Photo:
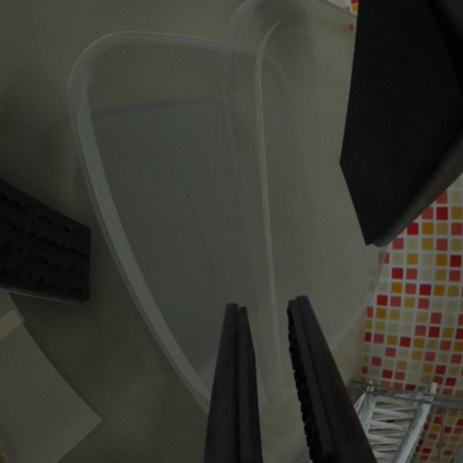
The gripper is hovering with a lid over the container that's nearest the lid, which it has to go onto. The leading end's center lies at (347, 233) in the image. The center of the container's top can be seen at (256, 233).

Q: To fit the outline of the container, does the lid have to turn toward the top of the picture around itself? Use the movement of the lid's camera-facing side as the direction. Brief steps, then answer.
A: Across its leading end, its midline runs from (331, 345) to (356, 19)
Matched to the container, that would run from (326, 350) to (362, 23)
So it's rolled about 3° toward the bottom of the picture
Final answer: Yes
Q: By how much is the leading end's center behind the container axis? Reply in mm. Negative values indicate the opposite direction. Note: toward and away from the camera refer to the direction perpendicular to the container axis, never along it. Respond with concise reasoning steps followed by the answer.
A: Leading end at (347, 233), container at (256, 233)
Gap along the axis ≈ 32.5 mm
Pushed straight on, it lands at (284, 232)
Its miss has a component of 28.1 px away from the viewer
Scale that way ≈ 1.25 px/mm
Offset = 28.1 / 1.25 = 22.5 mm
Final answer: 22.5
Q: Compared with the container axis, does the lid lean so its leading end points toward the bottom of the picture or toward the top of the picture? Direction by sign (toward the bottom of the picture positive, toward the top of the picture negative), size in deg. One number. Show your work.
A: Leading end at (347, 233)
10 mm back along its center line: (368, 240)
If it were straight, that would be at (369, 233)
The difference has a component of 7.3 px toward the bottom of the picture
At about 2.38 px/mm, that's 7.3 / 2.38 = 3.1 mm
Its tail end leans asin(3.1 / 10) = 18° that way, so its leading end points toward the top of the picture
Final answer: -18
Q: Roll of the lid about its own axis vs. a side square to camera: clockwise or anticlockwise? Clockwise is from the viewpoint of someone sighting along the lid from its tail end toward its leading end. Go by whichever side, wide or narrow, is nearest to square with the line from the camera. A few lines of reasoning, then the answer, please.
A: Across its leading end, its midline runs from (331, 345) to (356, 19)
Square to the camera, that would run from (282, 389) to (396, 70)
So it's rolled about 34° anticlockwise
Final answer: Anticlockwise
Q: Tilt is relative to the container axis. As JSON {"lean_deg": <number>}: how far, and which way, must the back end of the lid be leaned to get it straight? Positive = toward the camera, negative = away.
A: {"lean_deg": -3}
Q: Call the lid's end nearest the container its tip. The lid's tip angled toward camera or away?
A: away
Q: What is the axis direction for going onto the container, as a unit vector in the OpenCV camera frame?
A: [-0.84, -0.01, 0.55]
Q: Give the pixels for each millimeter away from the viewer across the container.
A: 1.5
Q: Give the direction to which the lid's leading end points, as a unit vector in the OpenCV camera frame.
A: [-0.76, -0.31, 0.56]
